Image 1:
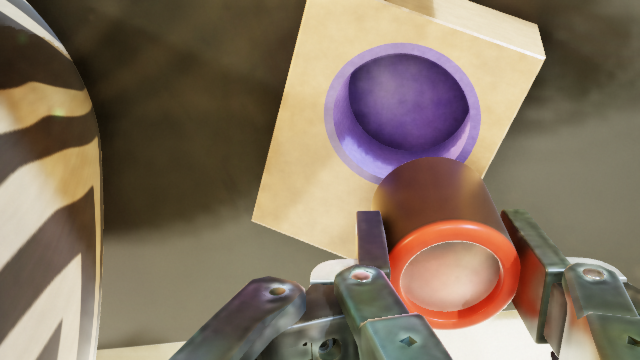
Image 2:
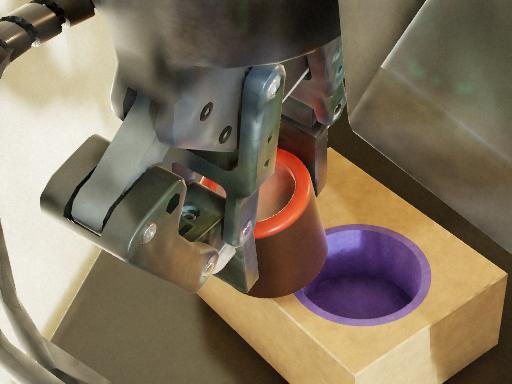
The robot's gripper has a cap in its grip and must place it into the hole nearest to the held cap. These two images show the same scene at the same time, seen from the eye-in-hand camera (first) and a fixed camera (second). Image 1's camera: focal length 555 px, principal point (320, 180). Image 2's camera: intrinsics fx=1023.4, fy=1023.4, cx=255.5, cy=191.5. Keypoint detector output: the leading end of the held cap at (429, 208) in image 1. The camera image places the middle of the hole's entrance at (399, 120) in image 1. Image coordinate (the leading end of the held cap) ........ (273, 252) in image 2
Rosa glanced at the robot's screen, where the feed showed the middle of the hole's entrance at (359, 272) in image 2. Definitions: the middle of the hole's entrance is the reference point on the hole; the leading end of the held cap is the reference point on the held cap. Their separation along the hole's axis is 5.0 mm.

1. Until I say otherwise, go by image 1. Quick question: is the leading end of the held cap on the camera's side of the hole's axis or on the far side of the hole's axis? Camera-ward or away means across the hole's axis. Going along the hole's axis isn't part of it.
far side
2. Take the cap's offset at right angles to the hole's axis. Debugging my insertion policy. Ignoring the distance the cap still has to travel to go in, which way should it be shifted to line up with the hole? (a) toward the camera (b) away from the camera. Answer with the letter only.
a
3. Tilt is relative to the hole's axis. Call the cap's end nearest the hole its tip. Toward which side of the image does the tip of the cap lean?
Left
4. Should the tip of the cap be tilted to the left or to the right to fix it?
The tip should be tilted to the right.
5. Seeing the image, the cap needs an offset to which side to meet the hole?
The left
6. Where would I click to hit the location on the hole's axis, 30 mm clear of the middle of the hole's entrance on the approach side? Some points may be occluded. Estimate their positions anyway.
(384, 165)
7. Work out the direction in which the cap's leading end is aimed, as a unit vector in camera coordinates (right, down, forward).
[0.03, -0.51, 0.86]
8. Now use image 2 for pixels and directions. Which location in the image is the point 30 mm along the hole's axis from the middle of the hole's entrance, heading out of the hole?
(359, 208)
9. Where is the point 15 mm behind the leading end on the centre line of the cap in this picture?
(265, 227)
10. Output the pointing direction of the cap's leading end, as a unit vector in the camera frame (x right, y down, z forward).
[0.20, 0.62, 0.76]
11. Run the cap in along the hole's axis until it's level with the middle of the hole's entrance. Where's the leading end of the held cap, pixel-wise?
(273, 262)
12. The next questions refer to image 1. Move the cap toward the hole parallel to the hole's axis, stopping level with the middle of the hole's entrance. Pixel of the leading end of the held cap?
(430, 200)
